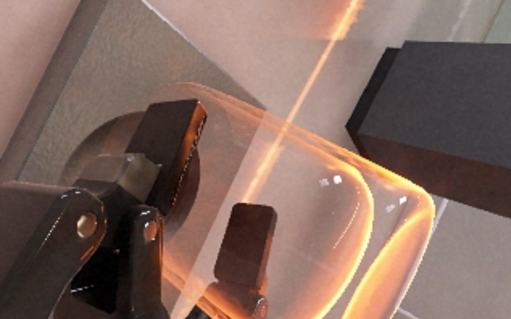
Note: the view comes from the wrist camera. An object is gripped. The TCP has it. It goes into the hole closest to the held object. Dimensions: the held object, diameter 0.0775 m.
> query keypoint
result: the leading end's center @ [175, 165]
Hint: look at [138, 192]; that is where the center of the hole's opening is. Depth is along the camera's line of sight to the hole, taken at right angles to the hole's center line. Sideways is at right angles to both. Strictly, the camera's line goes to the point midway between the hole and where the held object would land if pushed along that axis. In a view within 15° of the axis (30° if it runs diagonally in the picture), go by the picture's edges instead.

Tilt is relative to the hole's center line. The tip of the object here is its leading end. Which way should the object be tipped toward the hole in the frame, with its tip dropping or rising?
dropping
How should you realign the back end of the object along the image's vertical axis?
Tilt it up
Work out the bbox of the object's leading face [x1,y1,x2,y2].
[95, 82, 235, 239]
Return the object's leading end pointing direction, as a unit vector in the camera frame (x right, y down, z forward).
[-0.62, -0.34, 0.71]
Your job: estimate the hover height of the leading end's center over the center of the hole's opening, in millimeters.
13.6 mm
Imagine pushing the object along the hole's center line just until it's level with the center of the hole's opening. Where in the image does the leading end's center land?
[158, 157]
